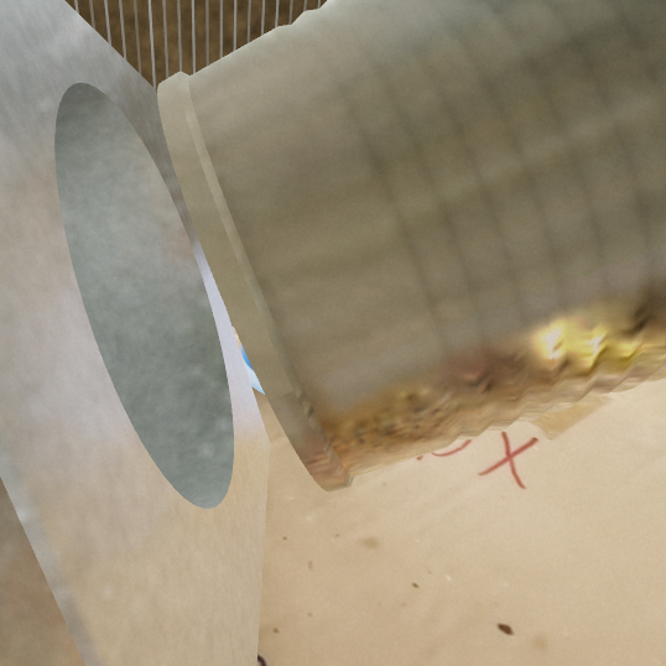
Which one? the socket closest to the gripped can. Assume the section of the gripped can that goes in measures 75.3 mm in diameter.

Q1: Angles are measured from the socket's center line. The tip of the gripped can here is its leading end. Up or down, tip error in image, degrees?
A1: Down 6°
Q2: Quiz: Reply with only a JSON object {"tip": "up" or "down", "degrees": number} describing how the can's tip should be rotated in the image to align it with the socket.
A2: {"tip": "up", "degrees": 6}
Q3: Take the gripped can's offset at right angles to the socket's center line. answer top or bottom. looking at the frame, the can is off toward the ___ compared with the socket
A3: bottom
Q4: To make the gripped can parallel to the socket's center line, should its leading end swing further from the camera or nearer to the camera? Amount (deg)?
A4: nearer, 1 degree
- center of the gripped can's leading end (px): x=256, y=287
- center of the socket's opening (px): x=169, y=297
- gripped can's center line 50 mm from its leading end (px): x=553, y=159
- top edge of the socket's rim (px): x=103, y=89
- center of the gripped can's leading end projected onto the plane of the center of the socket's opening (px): x=175, y=313
